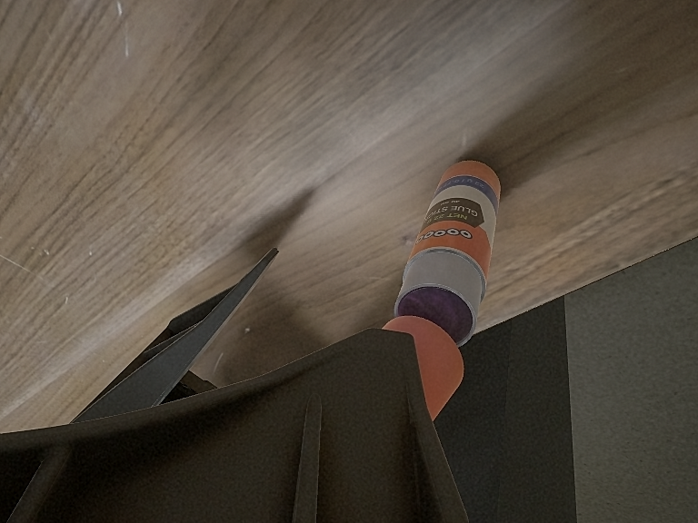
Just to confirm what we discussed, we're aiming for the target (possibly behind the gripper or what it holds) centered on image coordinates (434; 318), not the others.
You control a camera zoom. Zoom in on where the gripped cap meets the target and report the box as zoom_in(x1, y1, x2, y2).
zoom_in(350, 250, 540, 440)
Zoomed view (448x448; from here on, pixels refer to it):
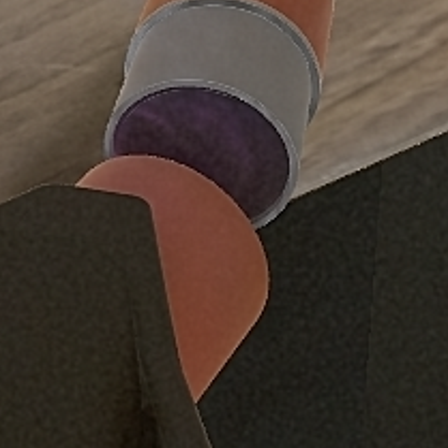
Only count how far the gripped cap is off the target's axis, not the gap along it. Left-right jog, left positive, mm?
-1 mm
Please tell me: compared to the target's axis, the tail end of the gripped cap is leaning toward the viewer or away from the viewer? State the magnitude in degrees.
Toward, 1.2 degrees
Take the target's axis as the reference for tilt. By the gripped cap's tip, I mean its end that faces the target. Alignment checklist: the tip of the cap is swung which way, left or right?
right
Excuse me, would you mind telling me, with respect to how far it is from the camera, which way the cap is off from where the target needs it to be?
Too far from the camera
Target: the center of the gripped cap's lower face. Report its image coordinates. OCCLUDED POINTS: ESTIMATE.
[165, 251]
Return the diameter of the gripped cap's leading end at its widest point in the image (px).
224 px
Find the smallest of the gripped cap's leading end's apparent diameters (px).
160 px
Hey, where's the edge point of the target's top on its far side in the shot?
[178, 234]
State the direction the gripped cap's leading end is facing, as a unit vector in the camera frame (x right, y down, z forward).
[0.54, -0.39, 0.74]
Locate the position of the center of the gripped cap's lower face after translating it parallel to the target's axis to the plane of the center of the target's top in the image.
[178, 205]
